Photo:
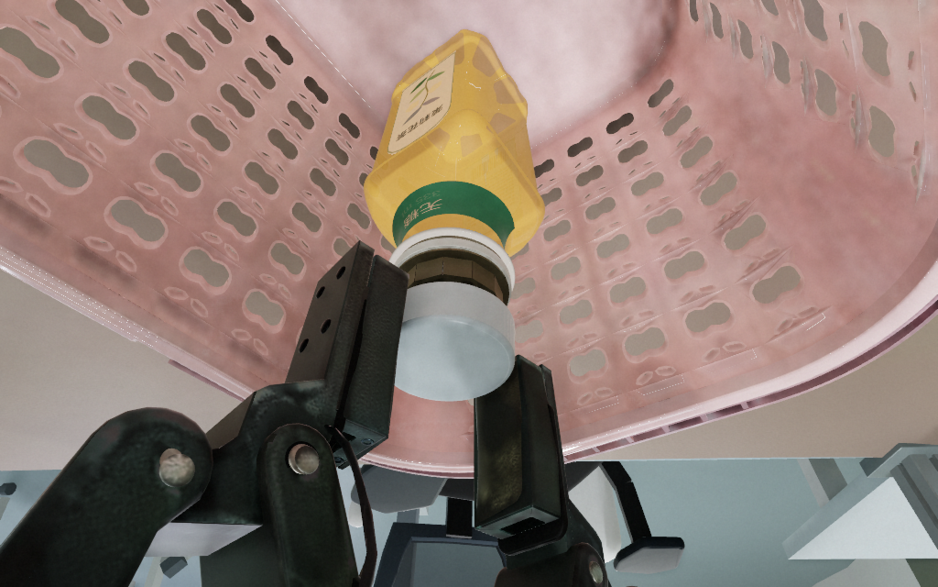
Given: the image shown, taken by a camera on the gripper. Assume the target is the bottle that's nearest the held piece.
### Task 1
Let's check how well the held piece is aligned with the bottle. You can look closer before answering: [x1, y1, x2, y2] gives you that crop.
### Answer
[350, 200, 550, 400]
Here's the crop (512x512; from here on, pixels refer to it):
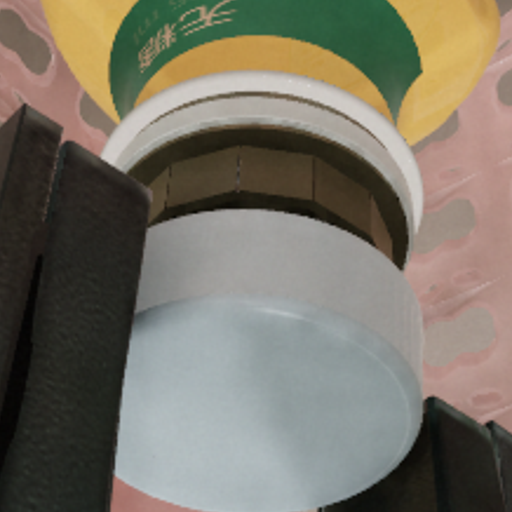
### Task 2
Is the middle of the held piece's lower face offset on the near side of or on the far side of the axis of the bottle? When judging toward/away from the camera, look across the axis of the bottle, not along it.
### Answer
Near side
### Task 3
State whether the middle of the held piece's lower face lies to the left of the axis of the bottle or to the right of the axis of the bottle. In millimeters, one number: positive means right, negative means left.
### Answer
-0.2
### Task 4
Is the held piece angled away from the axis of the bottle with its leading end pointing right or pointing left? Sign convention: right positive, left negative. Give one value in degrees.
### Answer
0
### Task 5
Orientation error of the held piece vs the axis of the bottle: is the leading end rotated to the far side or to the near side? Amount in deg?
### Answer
0°
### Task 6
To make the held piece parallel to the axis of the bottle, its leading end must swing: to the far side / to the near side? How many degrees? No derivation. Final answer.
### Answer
0°
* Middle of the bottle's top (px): [254, 292]
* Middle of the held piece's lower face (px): [250, 330]
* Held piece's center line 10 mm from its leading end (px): [246, 401]
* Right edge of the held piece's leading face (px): [421, 339]
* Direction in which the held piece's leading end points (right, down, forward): [0.01, -0.71, 0.70]
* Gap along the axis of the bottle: 8.8 mm
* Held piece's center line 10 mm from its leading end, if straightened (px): [246, 401]
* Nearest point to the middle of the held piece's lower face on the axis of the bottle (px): [251, 348]
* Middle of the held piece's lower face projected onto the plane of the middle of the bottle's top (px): [254, 274]
